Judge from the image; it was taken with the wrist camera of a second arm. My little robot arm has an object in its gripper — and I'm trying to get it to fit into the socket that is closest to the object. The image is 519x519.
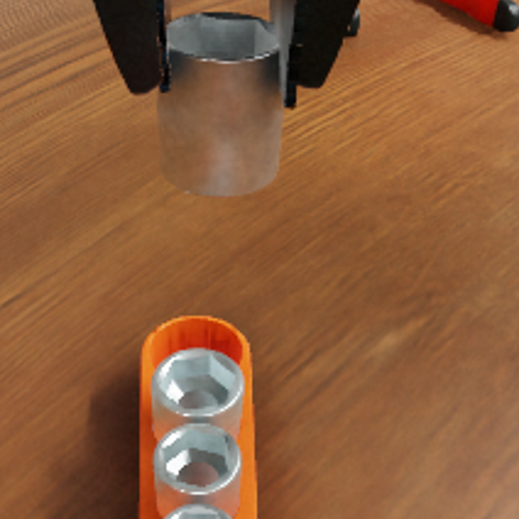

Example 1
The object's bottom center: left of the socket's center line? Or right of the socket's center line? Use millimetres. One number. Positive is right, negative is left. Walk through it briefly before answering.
Bottom at (218, 166), socket at (195, 350)
Gap along the axis ≈ 39.8 mm
Pushed straight in, it lands at (213, 359)
Its miss has a component of 18.5 px right
Scale that way ≈ 5.85 px/mm
Offset = 18.5 / 5.85 = 3.2 mm
Answer: 3.2

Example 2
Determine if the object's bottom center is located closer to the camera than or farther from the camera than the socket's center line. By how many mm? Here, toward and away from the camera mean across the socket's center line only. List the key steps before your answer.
Bottom at (218, 166), socket at (195, 350)
Gap along the axis ≈ 39.8 mm
Pushed straight in, it lands at (213, 359)
Its miss has a component of 9.5 px closer to the camera
Scale that way ≈ 4.2 px/mm
Offset = 9.5 / 4.2 = 2.3 mm
Answer: closer, 2.3 mm
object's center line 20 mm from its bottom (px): (223, 37)
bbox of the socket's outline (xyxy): [149, 318, 241, 384]
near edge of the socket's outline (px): (194, 384)
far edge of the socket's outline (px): (196, 317)
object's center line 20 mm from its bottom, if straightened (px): (222, 36)
